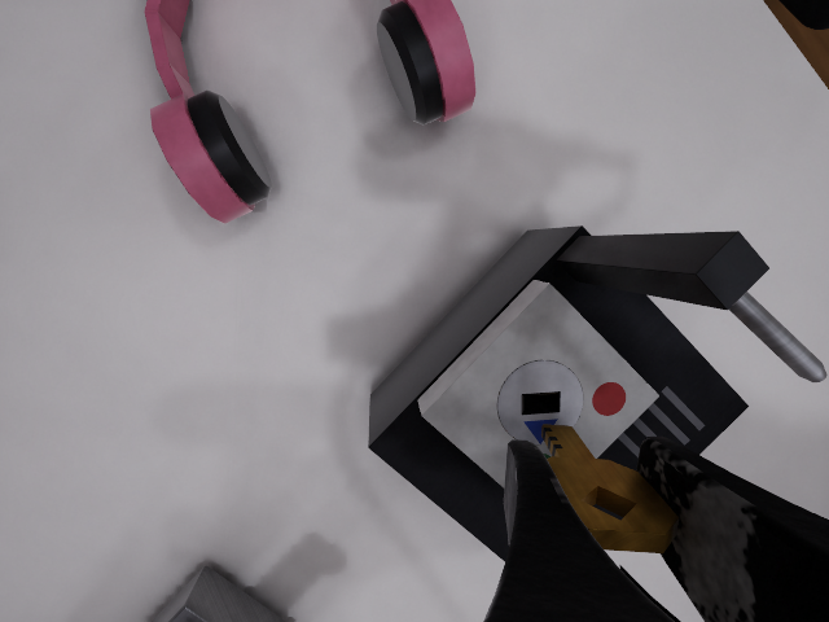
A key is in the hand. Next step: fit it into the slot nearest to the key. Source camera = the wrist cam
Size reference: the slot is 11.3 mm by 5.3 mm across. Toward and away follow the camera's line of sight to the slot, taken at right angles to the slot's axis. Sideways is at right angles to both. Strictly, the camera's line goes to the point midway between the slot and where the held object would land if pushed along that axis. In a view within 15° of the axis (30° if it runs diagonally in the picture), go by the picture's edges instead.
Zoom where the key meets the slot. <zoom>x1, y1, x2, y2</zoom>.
<zoom>510, 370, 640, 500</zoom>
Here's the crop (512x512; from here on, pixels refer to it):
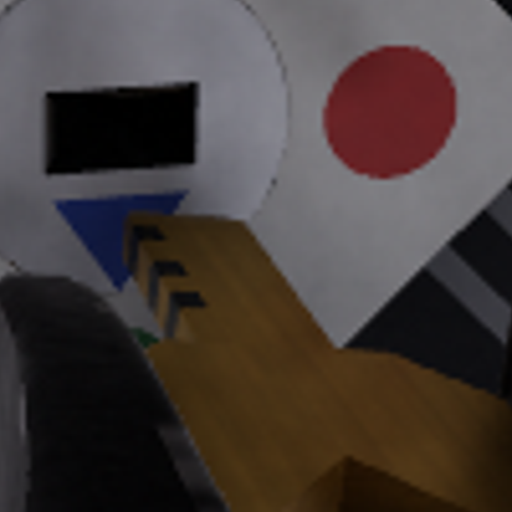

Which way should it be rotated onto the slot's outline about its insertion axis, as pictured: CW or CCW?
CCW

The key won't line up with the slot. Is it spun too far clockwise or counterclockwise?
It's spun 5° too far clockwise.

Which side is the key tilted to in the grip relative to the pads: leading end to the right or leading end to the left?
right

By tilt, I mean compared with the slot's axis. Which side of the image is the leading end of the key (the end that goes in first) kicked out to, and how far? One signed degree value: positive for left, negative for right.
-6°

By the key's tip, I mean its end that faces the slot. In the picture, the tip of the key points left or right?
right

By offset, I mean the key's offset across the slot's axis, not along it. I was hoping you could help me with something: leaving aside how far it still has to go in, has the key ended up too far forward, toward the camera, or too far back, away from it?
back

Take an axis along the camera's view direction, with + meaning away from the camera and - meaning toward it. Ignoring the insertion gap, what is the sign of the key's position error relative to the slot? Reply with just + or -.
+

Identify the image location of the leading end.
(173, 224)

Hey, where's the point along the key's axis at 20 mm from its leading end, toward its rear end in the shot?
(250, 346)

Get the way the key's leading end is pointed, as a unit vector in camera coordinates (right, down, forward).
[0.04, -0.18, 0.98]

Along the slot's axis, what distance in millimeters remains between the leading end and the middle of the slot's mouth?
1.6 mm

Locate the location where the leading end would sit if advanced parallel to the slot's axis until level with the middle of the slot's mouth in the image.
(165, 215)
